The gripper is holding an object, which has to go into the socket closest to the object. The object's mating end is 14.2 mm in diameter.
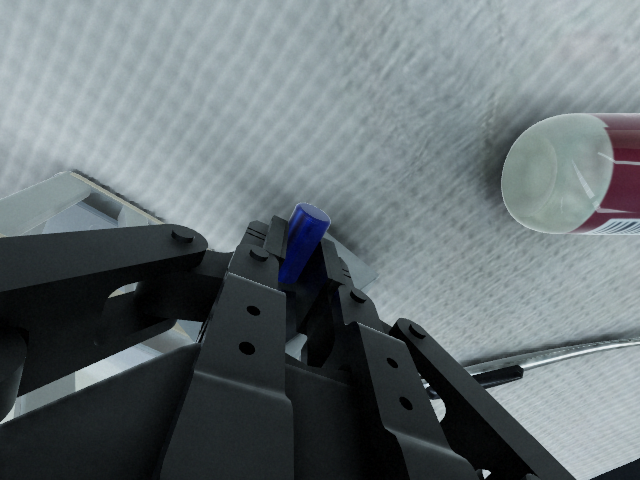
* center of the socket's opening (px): (284, 274)
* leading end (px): (281, 272)
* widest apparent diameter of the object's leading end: 34 px
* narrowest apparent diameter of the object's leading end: 18 px
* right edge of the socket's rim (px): (304, 286)
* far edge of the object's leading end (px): (285, 265)
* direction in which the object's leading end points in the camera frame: [-0.47, 0.80, 0.38]
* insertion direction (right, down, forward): [-0.46, 0.78, 0.42]
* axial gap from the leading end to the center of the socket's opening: 0.8 mm
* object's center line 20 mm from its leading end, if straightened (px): (302, 234)
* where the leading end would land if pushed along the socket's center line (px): (280, 274)
